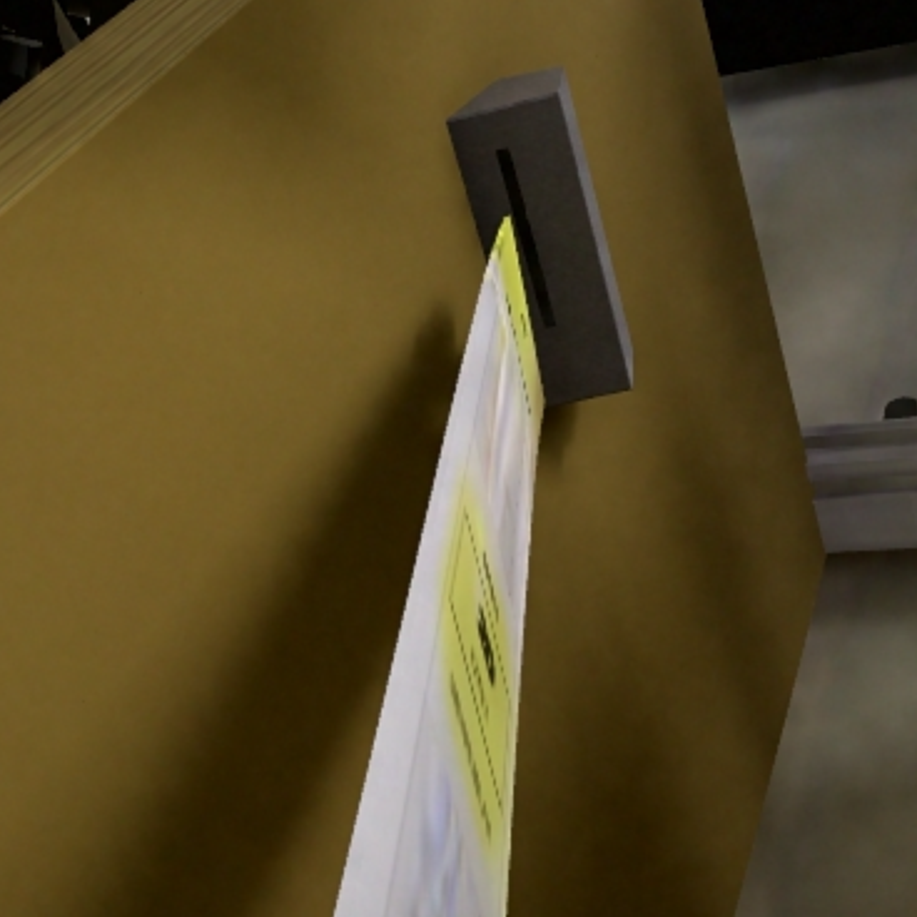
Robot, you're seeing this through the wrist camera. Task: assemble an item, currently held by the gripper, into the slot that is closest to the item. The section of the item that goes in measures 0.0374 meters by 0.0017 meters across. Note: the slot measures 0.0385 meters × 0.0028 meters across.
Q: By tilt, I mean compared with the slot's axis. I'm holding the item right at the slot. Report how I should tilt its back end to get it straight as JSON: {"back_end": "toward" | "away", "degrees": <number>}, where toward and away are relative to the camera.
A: {"back_end": "away", "degrees": 6.7}
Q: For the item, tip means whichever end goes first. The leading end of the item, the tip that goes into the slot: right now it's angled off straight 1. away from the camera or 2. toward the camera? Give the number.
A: 1
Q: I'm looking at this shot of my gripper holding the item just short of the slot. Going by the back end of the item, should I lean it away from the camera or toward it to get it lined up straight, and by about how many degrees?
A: Away from the camera, 6.7°
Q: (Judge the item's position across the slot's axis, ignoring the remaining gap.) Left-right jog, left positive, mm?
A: 2.0 mm
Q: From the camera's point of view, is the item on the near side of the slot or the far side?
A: The far side.
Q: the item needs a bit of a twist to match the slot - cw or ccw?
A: ccw
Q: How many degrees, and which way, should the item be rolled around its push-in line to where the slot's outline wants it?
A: 4.1° counterclockwise.
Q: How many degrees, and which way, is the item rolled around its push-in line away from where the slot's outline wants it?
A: 4.1° clockwise.
